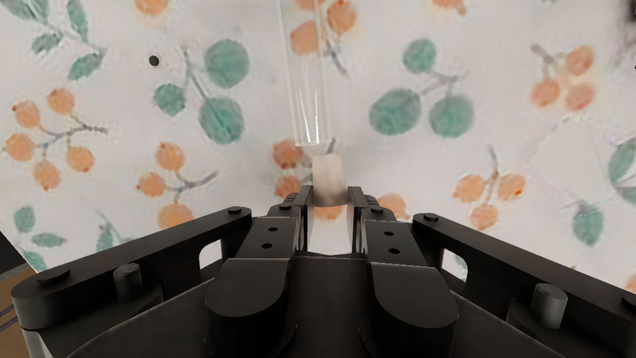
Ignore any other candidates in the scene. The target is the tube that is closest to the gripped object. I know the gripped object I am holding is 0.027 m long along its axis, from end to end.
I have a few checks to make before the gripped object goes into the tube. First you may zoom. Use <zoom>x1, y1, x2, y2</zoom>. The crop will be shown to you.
<zoom>260, 100, 370, 210</zoom>
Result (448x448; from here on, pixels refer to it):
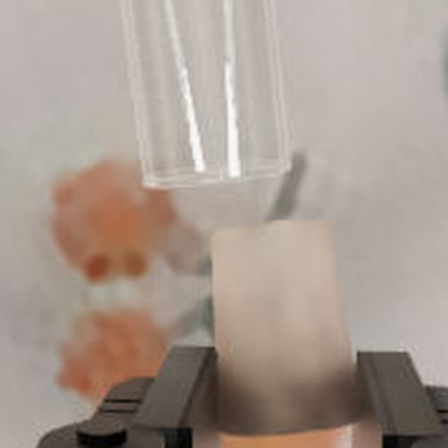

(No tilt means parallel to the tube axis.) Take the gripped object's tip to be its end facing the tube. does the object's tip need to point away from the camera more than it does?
no

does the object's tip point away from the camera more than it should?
yes

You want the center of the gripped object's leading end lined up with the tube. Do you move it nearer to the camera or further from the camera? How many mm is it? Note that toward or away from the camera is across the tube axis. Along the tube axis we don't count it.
Hard to tell from this view: probably between 12.0 mm nearer and 6.0 mm further. I'd look again from closer, or from another side.

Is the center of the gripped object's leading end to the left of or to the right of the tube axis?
Right

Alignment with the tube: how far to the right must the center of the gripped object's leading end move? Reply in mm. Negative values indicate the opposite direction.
-6.2
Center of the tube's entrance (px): (217, 177)
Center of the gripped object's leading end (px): (270, 226)
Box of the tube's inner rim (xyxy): [154, 169, 281, 186]
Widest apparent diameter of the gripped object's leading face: 120 px
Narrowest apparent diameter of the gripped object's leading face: 10 px
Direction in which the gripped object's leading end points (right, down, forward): [-0.10, -1.00, -0.01]
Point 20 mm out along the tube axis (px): (234, 324)
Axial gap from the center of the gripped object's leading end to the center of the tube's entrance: 7.3 mm
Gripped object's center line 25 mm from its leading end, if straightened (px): (289, 404)
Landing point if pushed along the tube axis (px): (264, 172)
